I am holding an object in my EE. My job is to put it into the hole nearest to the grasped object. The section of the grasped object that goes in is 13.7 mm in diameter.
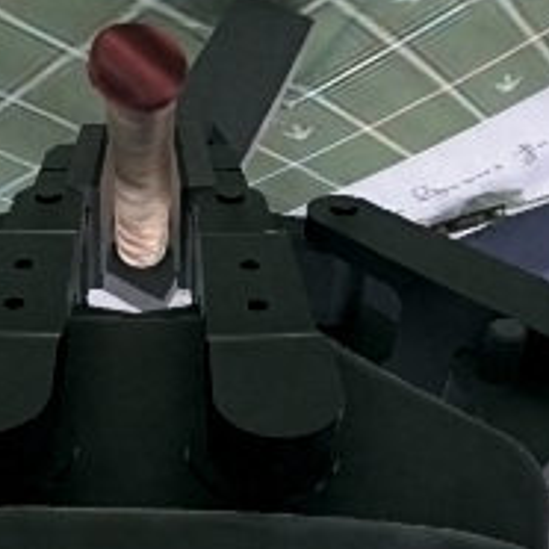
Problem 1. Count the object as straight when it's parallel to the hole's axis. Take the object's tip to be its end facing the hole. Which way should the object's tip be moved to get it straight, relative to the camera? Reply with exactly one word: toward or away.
away
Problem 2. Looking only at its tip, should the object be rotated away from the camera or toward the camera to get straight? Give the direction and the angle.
Away from the camera, 3°
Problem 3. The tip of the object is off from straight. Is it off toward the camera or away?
toward
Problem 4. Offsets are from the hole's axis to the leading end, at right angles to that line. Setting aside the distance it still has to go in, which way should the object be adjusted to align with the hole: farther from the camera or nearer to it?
Farther
